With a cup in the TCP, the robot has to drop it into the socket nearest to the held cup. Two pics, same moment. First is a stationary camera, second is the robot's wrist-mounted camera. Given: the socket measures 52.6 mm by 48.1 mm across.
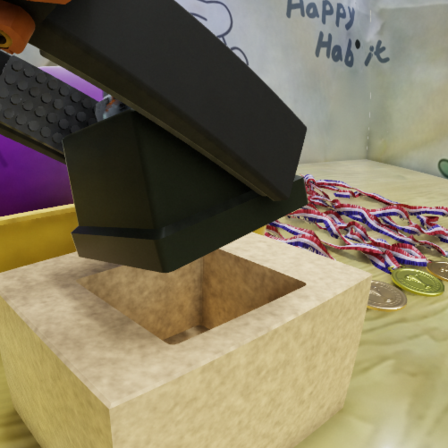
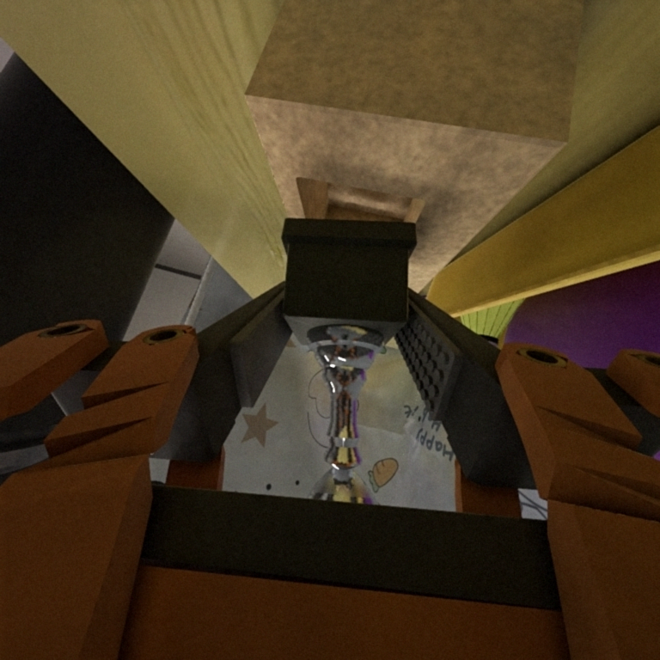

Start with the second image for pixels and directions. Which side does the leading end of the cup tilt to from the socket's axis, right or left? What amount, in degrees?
left, 11°

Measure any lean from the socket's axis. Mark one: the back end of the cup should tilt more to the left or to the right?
left

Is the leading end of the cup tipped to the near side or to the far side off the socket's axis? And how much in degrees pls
far side, 9°

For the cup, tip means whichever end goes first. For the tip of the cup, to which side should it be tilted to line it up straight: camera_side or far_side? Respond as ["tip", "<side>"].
["tip", "camera_side"]

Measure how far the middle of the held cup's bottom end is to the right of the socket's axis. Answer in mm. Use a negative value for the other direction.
-0.1

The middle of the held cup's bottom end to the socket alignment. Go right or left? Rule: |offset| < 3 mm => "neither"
neither

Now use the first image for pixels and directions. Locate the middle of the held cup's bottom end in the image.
(190, 229)

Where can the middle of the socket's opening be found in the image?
(190, 281)

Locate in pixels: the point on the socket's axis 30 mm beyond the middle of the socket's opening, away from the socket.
(189, 181)

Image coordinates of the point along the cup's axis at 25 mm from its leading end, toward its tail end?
(166, 142)

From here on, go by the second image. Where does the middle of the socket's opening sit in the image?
(354, 233)

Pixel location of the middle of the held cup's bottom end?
(345, 264)

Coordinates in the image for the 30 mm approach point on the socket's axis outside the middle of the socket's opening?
(338, 291)

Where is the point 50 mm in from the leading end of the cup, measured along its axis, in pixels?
(340, 373)

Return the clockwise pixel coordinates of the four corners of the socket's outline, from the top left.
(294, 175), (426, 200), (391, 270), (313, 252)

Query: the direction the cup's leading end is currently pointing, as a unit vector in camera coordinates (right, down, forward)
[0.07, -0.95, 0.31]

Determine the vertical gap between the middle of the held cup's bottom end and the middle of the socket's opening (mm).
16.2 mm

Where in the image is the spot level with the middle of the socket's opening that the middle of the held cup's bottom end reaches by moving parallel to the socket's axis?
(354, 233)

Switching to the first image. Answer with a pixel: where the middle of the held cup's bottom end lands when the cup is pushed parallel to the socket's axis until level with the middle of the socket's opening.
(190, 282)
